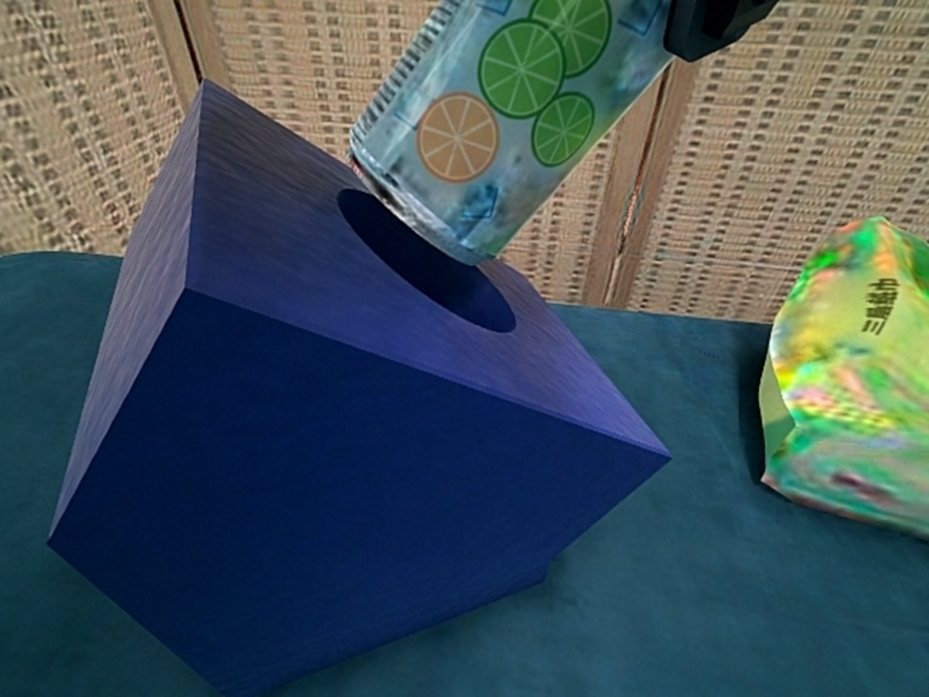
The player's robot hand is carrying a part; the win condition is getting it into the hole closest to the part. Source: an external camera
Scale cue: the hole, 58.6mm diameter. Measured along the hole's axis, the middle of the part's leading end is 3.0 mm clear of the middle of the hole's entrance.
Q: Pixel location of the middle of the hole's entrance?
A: (433, 258)

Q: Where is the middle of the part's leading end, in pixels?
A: (415, 211)

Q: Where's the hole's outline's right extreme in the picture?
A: (516, 321)

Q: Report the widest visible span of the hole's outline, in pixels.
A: 223 px

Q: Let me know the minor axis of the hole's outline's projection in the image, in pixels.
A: 56 px

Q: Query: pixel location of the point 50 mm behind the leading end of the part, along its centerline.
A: (528, 67)

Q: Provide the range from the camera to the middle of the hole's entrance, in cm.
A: 13.4 cm

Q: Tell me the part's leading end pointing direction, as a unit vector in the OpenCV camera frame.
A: [-0.65, 0.69, 0.31]

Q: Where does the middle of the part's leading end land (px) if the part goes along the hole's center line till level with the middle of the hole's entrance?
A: (409, 219)

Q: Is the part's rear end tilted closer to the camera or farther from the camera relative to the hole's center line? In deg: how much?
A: farther, 2°

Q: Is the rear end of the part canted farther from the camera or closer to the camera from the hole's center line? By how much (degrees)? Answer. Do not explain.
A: farther, 2°

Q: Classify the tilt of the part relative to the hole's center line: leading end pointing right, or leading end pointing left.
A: left

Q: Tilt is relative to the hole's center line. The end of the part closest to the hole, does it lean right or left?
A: It leans left.

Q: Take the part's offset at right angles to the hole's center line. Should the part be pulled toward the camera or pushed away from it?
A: pulled

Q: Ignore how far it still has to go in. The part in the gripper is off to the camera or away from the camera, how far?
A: Away from the camera, 20.7 mm.

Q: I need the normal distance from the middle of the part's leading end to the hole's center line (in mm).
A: 23.9 mm
